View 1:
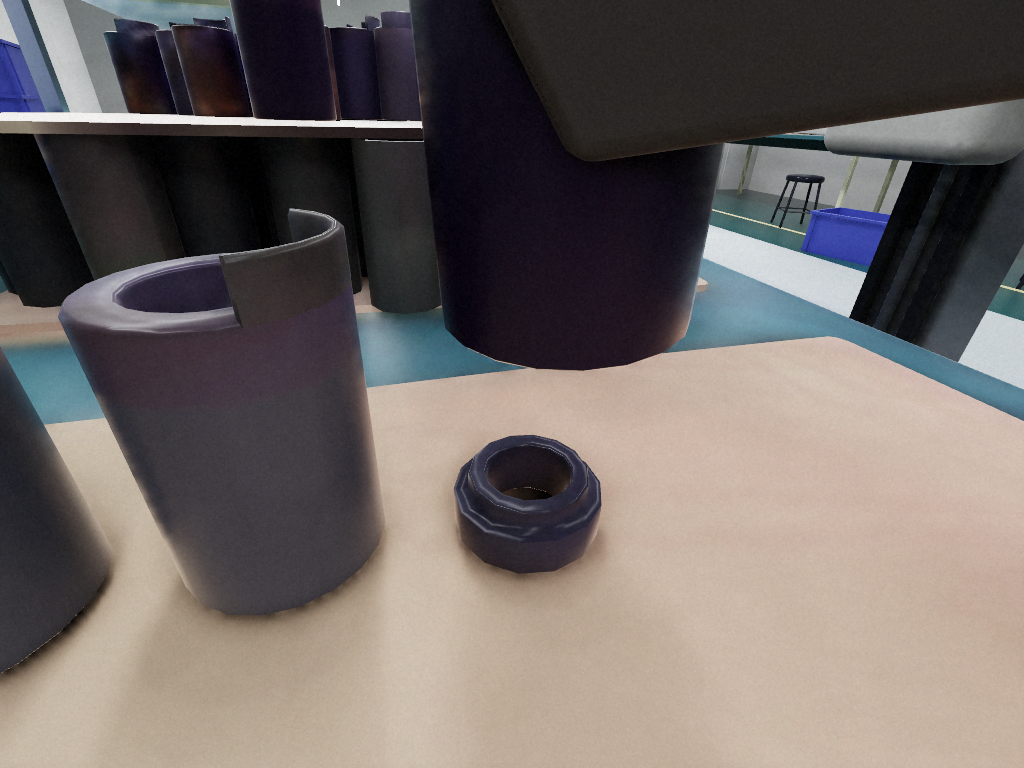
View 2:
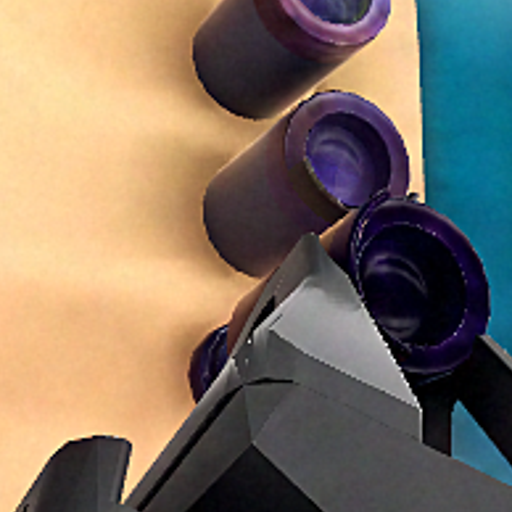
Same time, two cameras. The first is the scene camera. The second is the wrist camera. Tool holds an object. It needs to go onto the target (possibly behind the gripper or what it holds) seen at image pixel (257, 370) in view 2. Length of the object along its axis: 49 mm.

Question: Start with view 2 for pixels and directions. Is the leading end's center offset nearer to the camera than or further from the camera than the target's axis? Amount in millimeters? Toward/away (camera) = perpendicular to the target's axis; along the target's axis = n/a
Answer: nearer, 5.5 mm

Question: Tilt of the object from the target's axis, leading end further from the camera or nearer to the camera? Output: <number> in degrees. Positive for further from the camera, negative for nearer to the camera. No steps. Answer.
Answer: +1

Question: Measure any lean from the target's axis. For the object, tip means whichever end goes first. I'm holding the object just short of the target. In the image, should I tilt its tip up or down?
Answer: Up
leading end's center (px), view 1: (563, 313)
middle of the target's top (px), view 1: (529, 468)
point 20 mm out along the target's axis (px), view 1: (535, 361)
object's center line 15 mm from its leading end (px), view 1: (568, 187)
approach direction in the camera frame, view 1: [-0.03, 0.87, 0.49]
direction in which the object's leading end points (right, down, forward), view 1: [0.02, 0.84, 0.53]
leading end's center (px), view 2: (297, 350)
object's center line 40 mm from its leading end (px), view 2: (403, 290)
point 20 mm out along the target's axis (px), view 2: (299, 354)
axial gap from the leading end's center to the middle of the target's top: 29.4 mm
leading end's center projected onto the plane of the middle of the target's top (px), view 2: (235, 374)
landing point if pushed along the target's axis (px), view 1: (548, 488)

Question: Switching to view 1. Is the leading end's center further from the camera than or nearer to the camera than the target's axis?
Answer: nearer

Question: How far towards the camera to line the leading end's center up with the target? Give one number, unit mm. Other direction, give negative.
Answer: -4.5
